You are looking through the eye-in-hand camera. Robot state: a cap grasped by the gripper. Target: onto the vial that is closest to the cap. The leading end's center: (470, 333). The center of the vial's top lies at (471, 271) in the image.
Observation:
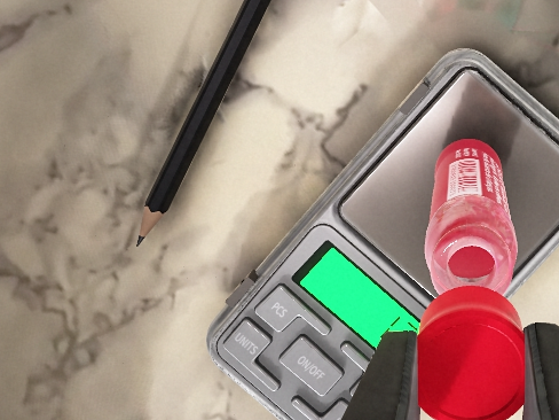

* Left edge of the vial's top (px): (429, 272)
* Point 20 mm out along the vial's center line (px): (473, 331)
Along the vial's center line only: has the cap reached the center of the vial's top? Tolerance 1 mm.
No
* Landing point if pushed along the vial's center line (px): (469, 270)
